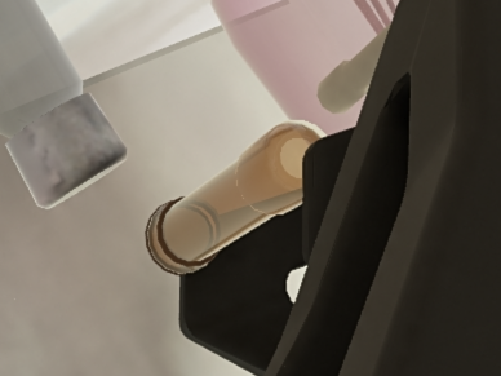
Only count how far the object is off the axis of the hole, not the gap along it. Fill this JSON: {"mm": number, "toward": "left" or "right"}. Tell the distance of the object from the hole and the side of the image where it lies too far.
{"mm": 5, "toward": "left"}
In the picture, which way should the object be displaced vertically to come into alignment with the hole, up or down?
Up
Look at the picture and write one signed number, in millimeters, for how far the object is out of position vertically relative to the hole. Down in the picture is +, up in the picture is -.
+1 mm
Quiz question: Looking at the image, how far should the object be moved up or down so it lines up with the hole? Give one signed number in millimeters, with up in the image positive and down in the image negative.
+1 mm
